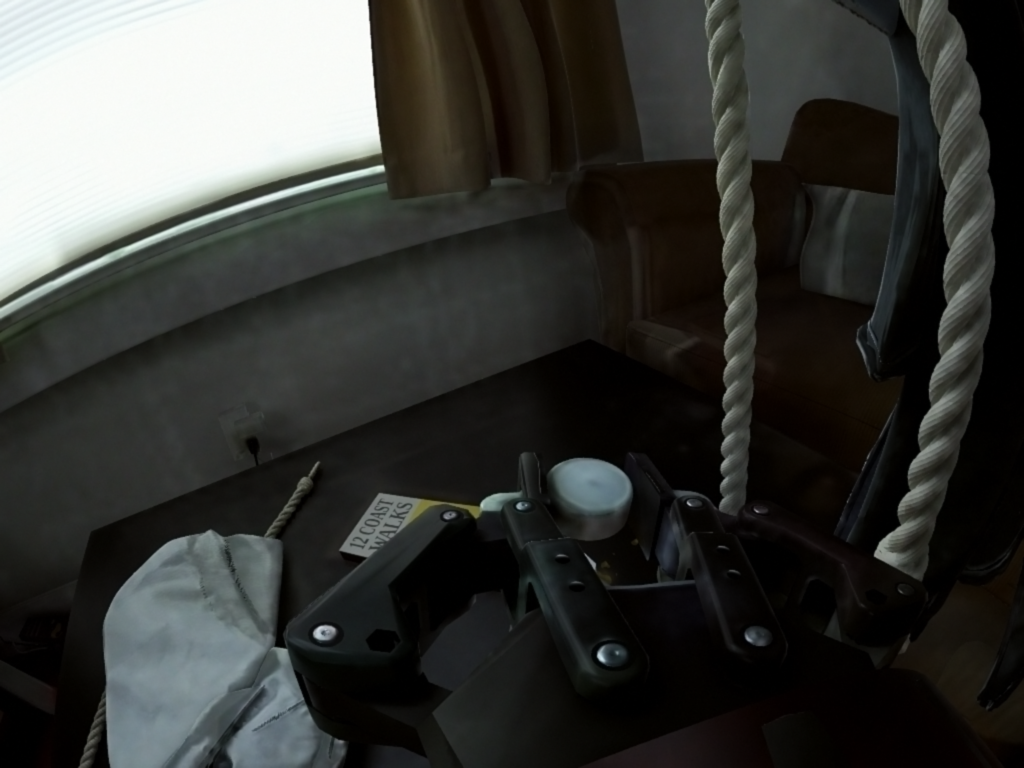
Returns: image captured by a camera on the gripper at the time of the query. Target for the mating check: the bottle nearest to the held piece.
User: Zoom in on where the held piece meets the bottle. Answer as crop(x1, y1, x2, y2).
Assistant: crop(470, 440, 680, 650)
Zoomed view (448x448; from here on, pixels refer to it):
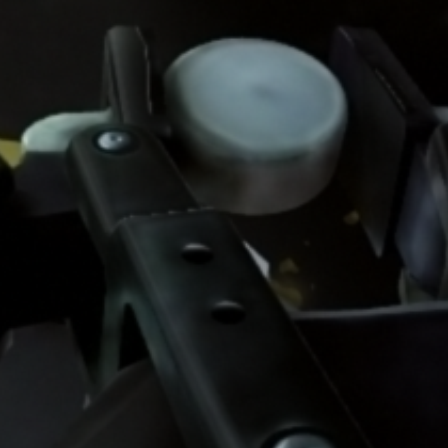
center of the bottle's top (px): [204, 279]
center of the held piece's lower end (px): [245, 148]
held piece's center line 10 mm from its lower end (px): [253, 101]
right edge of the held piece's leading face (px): [335, 149]
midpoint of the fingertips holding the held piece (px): [238, 80]
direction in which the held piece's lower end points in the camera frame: [-0.03, 0.87, 0.49]
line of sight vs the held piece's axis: 47 degrees
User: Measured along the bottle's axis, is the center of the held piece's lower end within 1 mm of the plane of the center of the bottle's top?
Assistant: no
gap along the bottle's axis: 0.0348 m
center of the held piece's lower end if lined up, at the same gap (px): [191, 146]
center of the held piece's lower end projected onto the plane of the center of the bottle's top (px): [252, 282]
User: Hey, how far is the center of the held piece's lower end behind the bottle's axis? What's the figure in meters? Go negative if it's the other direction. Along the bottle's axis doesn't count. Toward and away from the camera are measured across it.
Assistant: -0.0016
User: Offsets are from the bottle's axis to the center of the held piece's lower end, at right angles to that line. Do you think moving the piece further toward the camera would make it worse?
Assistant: Yes
